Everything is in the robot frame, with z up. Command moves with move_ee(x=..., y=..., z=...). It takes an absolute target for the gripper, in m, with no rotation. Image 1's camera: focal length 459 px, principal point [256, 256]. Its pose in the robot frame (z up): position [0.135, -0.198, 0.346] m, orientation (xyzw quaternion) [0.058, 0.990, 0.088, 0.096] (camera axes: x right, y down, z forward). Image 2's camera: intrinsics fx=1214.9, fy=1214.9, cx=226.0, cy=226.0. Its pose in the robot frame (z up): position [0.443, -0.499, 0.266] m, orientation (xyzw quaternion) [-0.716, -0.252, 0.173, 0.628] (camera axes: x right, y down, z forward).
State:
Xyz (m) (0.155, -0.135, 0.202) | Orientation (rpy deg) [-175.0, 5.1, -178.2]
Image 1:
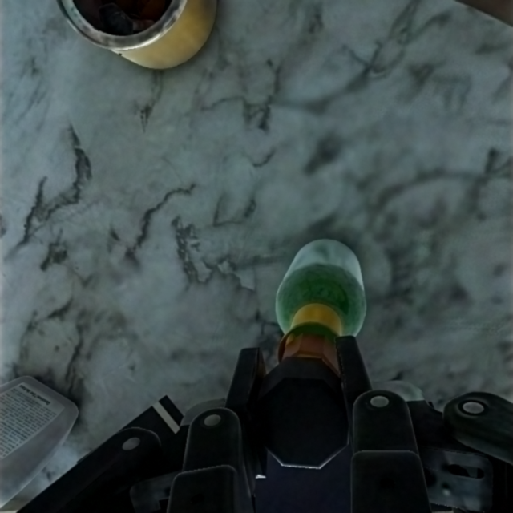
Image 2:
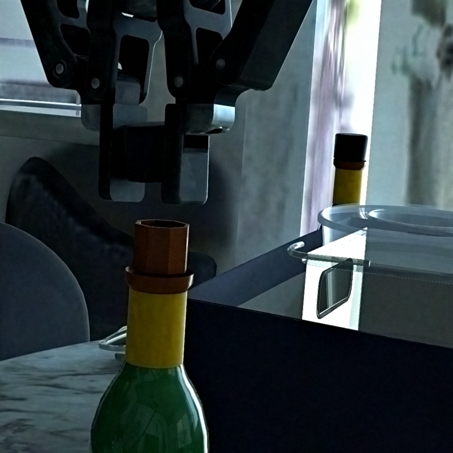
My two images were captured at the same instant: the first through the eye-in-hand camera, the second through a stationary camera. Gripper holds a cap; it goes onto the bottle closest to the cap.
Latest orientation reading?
[-175.0, 5.1, -178.2]
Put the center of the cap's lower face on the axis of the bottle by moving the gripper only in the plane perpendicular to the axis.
move_ee(x=0.155, y=-0.132, z=0.202)
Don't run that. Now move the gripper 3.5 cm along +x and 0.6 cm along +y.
move_ee(x=0.190, y=-0.129, z=0.202)
